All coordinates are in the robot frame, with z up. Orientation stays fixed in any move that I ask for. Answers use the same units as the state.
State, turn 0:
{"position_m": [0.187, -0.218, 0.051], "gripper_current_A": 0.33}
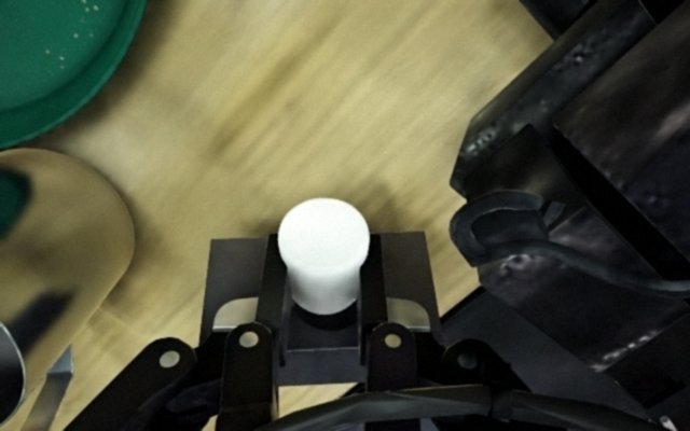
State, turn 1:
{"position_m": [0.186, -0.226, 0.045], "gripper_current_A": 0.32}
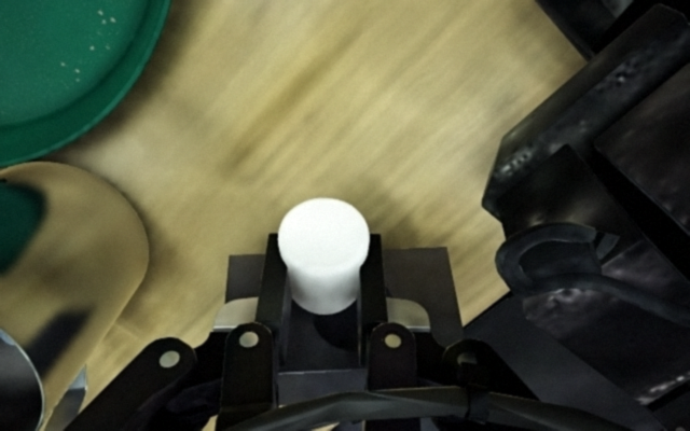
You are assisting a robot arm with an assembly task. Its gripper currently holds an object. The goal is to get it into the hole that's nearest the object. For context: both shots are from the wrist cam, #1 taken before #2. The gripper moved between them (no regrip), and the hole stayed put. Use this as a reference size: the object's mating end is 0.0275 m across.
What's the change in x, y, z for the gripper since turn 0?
[-0.001, -0.008, -0.006]
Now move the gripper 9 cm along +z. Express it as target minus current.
[0.000, 0.000, 0.090]
